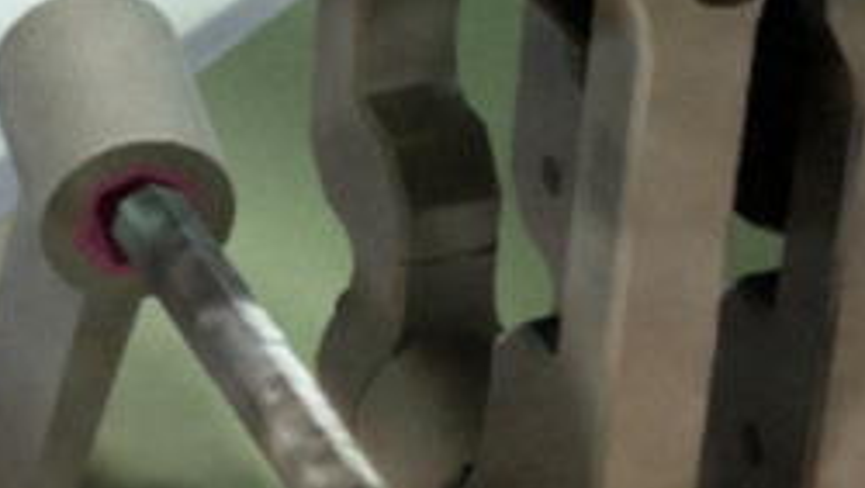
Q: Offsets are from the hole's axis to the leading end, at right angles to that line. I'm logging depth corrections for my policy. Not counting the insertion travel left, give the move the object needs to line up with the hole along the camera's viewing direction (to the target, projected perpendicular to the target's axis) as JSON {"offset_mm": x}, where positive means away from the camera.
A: {"offset_mm": 4.2}
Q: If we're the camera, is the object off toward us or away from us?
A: toward us
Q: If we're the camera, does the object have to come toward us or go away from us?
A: away from us
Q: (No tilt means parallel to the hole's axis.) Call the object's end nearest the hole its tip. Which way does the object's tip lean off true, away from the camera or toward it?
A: Toward
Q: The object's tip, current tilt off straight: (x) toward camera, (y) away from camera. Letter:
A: x
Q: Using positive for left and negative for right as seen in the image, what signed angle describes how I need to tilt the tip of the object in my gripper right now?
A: -8°
